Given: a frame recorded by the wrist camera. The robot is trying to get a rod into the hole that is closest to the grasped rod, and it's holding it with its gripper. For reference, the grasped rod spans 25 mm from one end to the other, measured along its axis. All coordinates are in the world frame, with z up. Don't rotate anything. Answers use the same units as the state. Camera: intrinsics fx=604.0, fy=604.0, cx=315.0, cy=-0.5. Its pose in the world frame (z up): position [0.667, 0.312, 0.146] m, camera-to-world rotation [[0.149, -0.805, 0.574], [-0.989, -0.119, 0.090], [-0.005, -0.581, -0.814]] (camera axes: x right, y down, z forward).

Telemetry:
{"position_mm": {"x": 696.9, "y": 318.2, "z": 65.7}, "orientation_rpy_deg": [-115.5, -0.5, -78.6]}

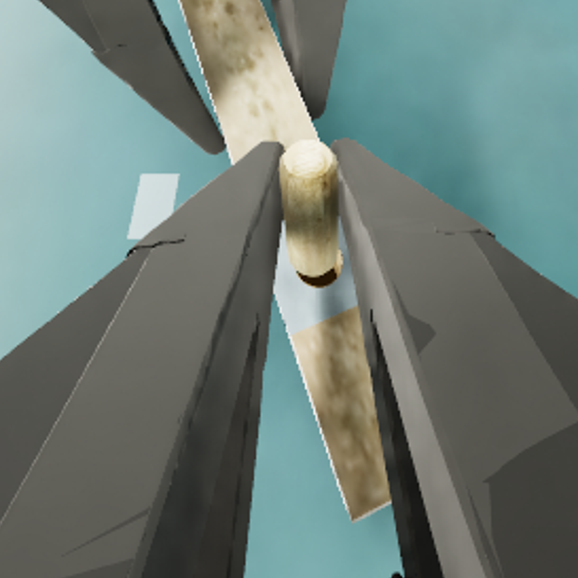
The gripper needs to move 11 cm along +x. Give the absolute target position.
{"x": 806.9, "y": 318.2, "z": 65.7}
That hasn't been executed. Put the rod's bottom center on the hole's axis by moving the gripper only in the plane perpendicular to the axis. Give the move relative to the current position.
{"x": 0.5, "y": -0.7, "z": 0.0}
